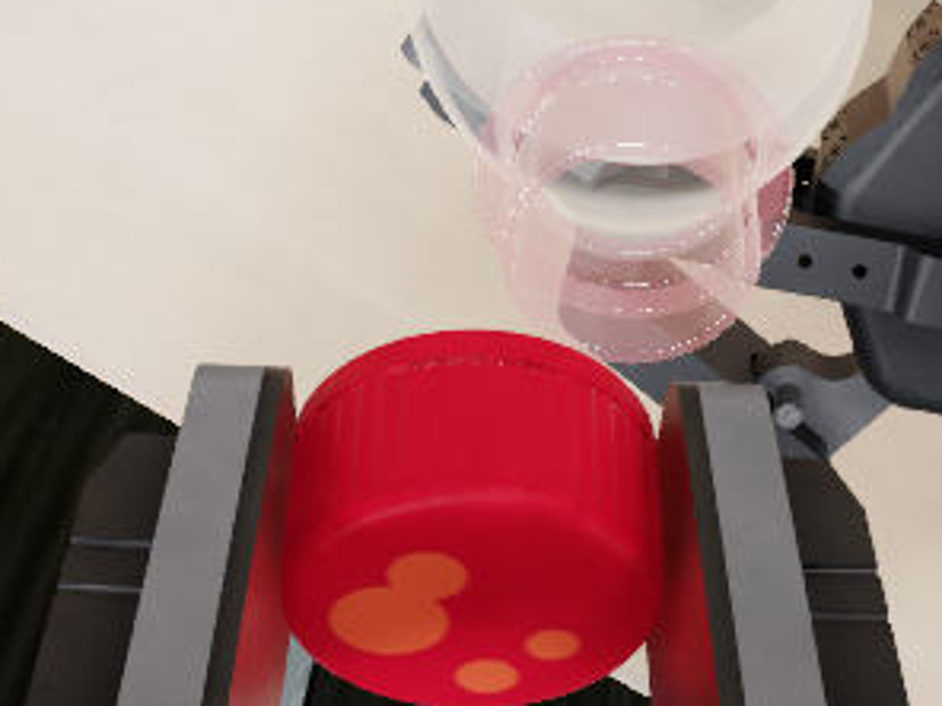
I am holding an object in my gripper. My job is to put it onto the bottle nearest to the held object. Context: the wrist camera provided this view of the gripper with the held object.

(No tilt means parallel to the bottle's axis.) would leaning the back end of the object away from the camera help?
no
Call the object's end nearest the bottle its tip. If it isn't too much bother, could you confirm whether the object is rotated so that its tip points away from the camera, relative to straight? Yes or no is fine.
No
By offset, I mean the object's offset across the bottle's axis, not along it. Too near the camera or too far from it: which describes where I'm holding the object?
Too far from it.
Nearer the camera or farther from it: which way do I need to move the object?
Nearer the camera.
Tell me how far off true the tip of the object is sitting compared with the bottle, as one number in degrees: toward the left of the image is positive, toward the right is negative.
5.1°
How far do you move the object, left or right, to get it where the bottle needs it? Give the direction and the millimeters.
12.2 mm right
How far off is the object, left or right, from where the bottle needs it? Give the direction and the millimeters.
12.2 mm left
